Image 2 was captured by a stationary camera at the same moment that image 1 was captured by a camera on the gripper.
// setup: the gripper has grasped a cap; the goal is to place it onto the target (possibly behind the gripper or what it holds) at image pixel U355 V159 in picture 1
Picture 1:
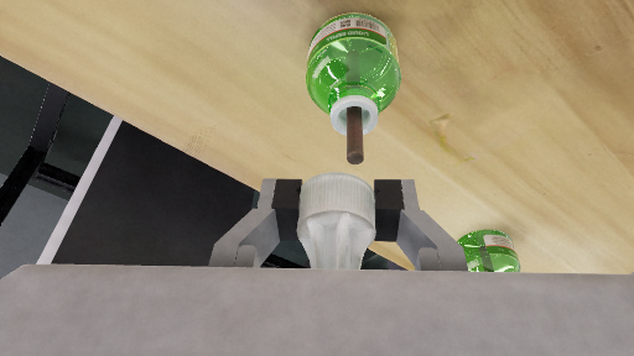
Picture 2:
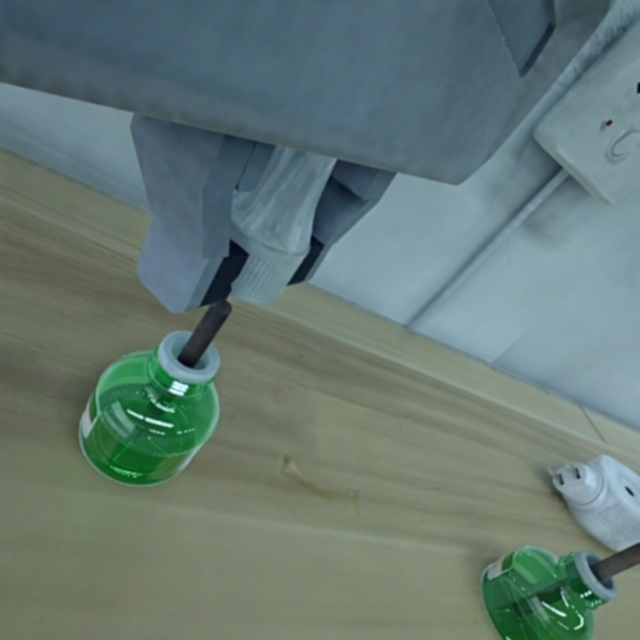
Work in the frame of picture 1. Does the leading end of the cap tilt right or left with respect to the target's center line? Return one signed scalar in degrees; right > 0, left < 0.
0
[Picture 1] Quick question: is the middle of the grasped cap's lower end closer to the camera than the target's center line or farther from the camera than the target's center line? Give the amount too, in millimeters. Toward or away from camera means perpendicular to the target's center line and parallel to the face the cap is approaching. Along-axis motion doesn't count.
farther, 1.5 mm
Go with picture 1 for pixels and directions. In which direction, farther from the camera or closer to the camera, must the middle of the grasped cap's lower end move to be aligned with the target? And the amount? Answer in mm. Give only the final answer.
closer, 1.5 mm
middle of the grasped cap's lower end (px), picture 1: [336, 196]
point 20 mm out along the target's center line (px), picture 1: [356, 198]
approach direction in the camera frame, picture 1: [0.04, -0.75, 0.66]
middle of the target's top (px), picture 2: [223, 304]
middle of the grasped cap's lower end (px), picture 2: [236, 269]
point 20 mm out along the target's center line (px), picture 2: [253, 258]
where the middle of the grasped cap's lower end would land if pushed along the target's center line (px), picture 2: [209, 312]
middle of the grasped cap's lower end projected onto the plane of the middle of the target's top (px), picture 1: [336, 162]
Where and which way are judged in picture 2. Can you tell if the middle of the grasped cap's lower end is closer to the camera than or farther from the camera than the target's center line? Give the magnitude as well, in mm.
closer, 7.2 mm
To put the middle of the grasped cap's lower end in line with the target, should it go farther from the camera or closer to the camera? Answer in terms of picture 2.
farther
